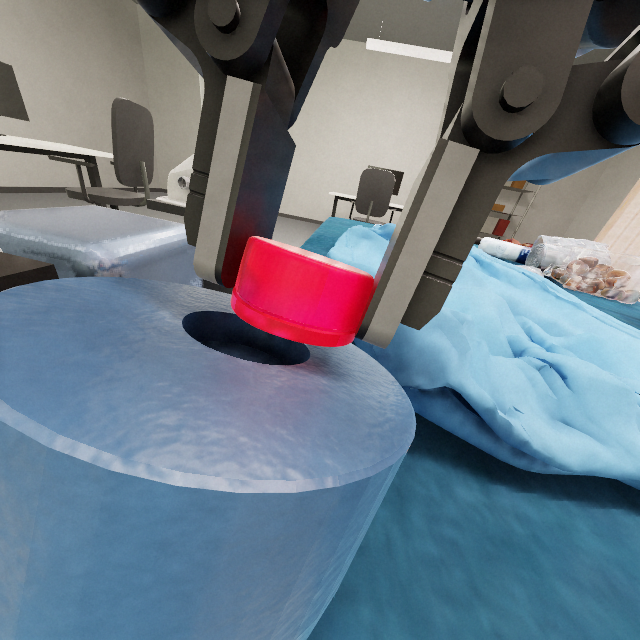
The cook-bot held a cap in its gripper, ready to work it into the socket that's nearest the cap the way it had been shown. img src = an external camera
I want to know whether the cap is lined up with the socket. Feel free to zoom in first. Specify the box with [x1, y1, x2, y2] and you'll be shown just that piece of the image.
[60, 160, 380, 480]
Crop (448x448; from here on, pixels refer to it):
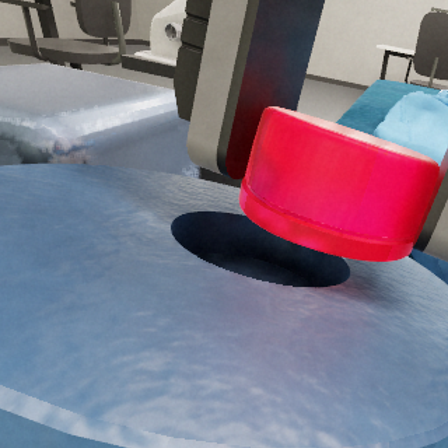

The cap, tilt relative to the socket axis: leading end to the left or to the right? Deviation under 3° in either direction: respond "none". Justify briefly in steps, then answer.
Leading end at (328, 220)
10 mm back along its center line: (345, 168)
If it were straight, that would be at (346, 168)
The difference has a component of 1.8 px to the left
At about 5.74 px/mm, that's 1.8 / 5.74 = 0.3 mm
Its rear end leans asin(0.3 / 10) = 2° that way, so its leading end points to the right
Final answer: none

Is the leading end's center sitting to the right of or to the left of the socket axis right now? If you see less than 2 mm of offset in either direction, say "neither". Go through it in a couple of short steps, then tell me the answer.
Leading end at (328, 220), socket at (267, 244)
Gap along the axis ≈ 8.5 mm
Pushed straight in, it lands at (313, 262)
Its miss has a component of 48.8 px to the right
Scale that way ≈ 5.43 px/mm
Offset = 48.8 / 5.43 = 9.0 mm
Final answer: Right

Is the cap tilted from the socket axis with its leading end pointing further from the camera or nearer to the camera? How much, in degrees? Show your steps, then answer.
If it were straight, the cap would be seen about 78° from end-on
It's seen about 73° from end-on
Its rear end leans 78 - 73 = 5° nearer to the camera, so its leading end points further from the camera
Final answer: Further, 5°

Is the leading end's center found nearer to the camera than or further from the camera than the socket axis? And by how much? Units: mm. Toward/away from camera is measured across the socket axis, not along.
Nearer, 2.3 mm

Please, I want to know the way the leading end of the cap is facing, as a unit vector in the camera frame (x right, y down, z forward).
[-0.32, 0.90, 0.28]

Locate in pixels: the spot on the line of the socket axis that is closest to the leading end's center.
(281, 202)
